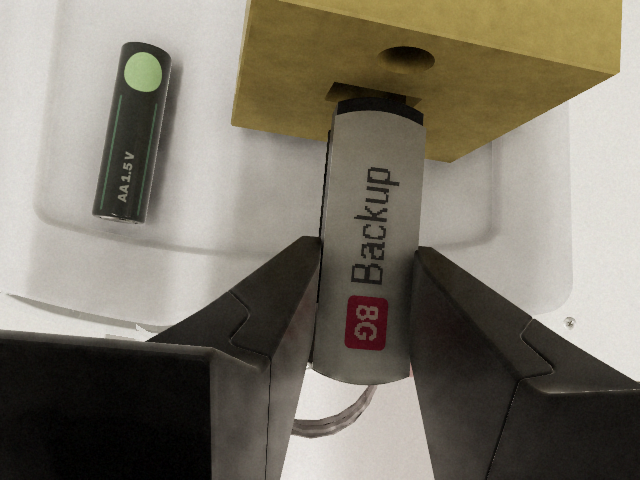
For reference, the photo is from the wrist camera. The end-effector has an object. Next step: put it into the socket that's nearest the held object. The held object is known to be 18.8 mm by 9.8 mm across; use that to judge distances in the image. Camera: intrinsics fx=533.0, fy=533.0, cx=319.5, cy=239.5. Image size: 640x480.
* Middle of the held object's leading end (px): (377, 104)
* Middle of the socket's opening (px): (371, 99)
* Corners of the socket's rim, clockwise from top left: (334, 81), (423, 98), (404, 115), (323, 100)
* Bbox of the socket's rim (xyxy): [323, 81, 423, 115]
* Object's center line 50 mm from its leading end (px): (358, 344)
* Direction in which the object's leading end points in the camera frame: [0.09, -0.99, 0.13]
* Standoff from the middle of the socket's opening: 3.2 mm
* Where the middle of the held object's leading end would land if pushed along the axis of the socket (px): (379, 89)
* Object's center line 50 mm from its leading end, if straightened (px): (355, 344)
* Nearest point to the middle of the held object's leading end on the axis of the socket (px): (370, 113)
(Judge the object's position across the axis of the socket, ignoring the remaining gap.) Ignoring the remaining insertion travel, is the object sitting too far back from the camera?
No.
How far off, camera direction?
5.5 mm too close to the camera.
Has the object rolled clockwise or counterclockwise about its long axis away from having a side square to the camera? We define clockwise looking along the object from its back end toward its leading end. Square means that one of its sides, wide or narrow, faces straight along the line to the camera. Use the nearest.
Clockwise
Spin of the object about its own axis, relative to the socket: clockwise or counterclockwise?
Counterclockwise
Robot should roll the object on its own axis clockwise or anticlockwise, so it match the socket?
clockwise
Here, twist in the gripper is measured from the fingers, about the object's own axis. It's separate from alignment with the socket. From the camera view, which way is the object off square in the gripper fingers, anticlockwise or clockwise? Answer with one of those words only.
clockwise
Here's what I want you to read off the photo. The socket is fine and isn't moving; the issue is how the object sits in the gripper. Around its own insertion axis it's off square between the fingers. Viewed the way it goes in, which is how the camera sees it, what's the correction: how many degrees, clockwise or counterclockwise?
7 degrees counterclockwise
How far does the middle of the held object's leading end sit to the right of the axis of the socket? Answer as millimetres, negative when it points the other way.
1.4
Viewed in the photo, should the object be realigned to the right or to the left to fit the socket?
Left
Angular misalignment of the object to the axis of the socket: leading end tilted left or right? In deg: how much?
Left, 1°
